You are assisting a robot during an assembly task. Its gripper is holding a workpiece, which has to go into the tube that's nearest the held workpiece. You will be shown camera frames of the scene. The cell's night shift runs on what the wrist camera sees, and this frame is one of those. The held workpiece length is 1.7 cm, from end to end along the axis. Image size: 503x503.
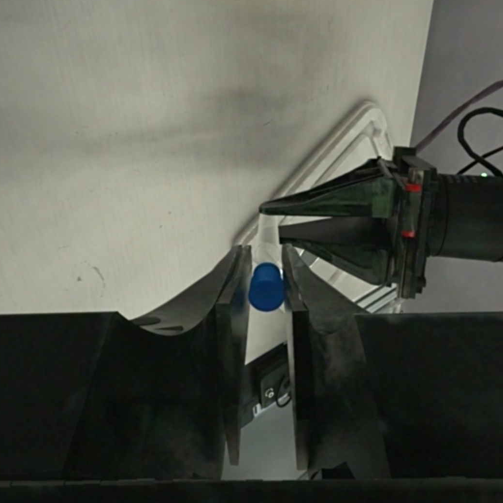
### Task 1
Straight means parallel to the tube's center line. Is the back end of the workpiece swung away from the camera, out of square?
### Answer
Yes
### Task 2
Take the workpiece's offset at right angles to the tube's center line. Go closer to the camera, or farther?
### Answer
Farther.
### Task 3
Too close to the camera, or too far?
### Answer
Too close.
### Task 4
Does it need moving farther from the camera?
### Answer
Yes.
